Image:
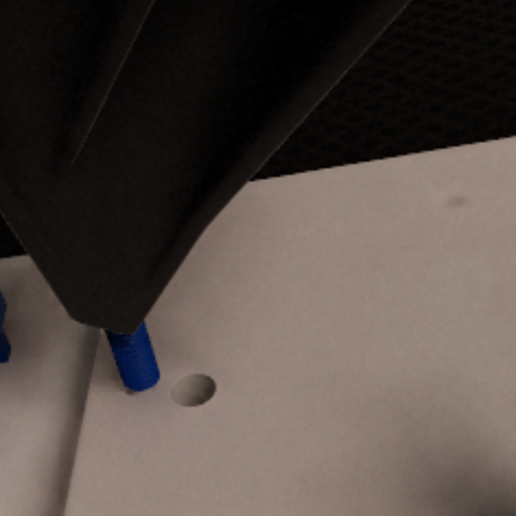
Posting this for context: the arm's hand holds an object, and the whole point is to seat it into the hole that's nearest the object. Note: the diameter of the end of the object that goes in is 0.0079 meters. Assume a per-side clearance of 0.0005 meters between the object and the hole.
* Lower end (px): (141, 378)
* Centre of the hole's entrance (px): (192, 389)
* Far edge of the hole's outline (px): (187, 374)
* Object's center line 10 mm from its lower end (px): (130, 343)
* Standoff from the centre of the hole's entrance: 1.6 mm
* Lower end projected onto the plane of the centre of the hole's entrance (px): (143, 383)
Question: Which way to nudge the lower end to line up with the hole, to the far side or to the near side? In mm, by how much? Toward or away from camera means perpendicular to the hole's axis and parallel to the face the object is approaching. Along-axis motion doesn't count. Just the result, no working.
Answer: 5.6 mm to the near side
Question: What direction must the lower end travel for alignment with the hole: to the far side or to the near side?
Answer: Near side
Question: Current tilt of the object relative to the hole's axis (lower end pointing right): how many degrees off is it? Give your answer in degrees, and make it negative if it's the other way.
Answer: -0.3
